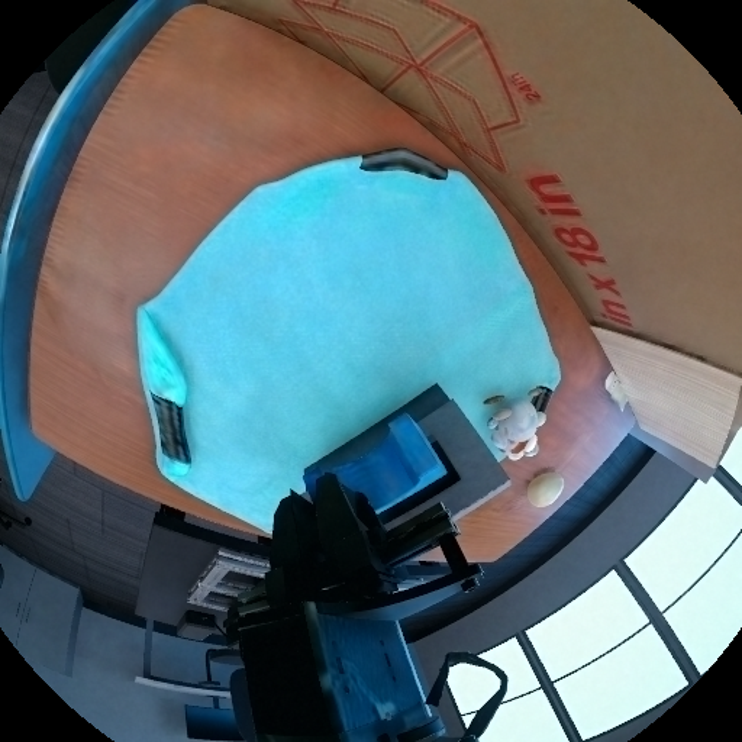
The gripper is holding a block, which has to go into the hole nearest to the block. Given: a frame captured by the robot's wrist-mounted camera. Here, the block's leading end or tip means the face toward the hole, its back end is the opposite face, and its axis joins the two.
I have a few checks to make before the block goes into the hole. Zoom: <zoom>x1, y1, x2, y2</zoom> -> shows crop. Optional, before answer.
<zoom>280, 390, 540, 650</zoom>
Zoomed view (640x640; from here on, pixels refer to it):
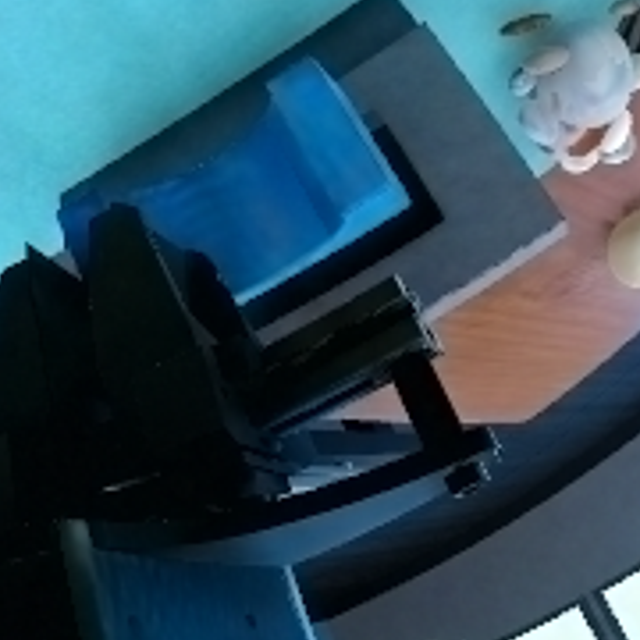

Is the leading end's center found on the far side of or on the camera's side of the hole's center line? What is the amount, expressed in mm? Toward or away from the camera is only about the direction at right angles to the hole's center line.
4.8 mm to the far side

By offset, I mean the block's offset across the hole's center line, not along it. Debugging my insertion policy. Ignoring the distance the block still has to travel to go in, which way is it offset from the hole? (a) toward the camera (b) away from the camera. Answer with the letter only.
b

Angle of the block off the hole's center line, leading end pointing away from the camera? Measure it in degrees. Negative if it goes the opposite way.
+7.3

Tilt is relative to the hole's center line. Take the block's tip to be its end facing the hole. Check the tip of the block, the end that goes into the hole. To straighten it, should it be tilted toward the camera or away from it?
Toward the camera

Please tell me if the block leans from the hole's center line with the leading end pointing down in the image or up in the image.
Up
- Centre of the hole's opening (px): (290, 235)
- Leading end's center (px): (260, 219)
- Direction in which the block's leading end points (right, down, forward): [0.34, 0.42, 0.84]
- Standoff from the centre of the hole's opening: 7.8 mm
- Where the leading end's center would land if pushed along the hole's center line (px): (273, 226)
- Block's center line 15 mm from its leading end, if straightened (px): (231, 203)
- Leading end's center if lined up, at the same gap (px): (277, 228)
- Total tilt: 7.9°
